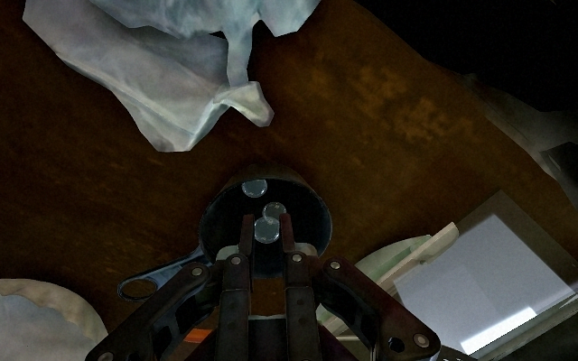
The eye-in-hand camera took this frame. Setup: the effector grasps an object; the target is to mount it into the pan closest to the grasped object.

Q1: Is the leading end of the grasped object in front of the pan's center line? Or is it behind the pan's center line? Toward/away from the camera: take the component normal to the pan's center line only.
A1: in front
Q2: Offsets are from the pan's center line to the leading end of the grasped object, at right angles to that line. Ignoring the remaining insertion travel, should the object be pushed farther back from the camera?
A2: Yes.
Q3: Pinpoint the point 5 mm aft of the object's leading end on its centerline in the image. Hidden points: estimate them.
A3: (266, 231)
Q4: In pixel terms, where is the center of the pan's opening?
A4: (265, 233)
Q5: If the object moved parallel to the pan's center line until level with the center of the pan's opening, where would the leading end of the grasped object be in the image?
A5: (266, 221)
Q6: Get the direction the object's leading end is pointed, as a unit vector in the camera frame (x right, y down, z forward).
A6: [-0.07, -0.46, 0.88]
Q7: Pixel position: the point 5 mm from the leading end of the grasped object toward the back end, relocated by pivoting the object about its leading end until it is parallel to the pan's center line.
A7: (266, 231)
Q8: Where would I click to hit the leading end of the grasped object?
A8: (266, 226)
